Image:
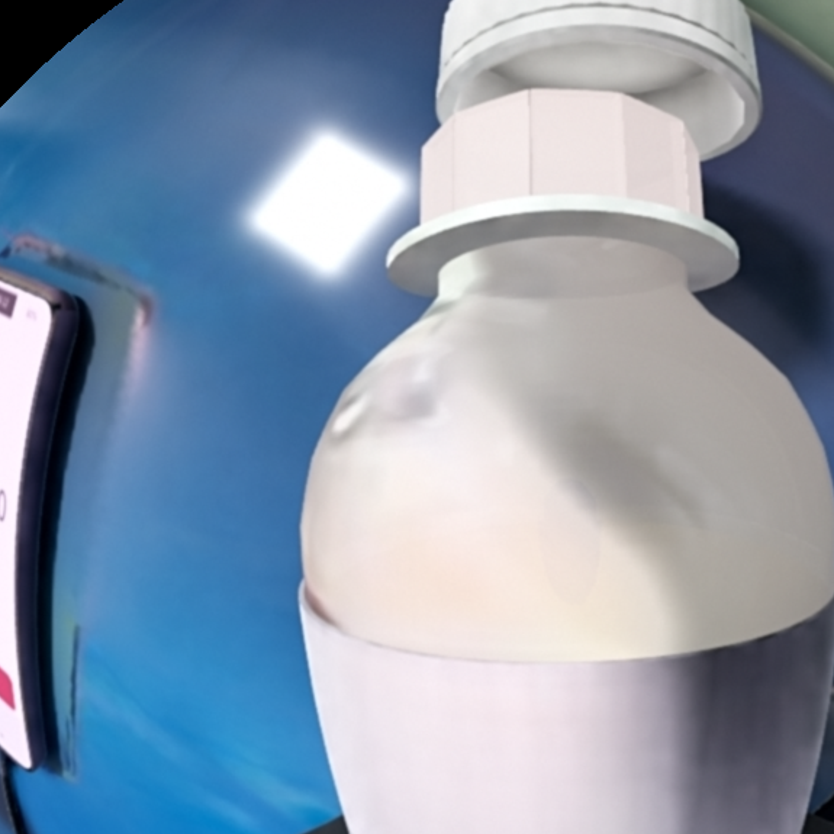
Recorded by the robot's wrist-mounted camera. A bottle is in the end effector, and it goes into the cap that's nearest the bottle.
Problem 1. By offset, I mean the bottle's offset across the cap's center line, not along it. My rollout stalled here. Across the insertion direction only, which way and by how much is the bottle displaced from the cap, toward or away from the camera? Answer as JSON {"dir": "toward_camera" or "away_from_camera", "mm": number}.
{"dir": "away_from_camera", "mm": 1.6}

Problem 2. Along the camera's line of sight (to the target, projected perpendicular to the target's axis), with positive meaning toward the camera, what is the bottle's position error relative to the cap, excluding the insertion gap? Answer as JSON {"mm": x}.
{"mm": -1.6}

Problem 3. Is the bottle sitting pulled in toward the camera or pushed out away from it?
Pushed out away from the camera, 1.6 mm.

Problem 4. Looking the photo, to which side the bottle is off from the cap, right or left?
Left

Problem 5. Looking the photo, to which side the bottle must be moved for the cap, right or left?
Right

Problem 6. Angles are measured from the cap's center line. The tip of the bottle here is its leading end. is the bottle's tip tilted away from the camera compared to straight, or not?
yes

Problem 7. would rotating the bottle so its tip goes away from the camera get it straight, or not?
no
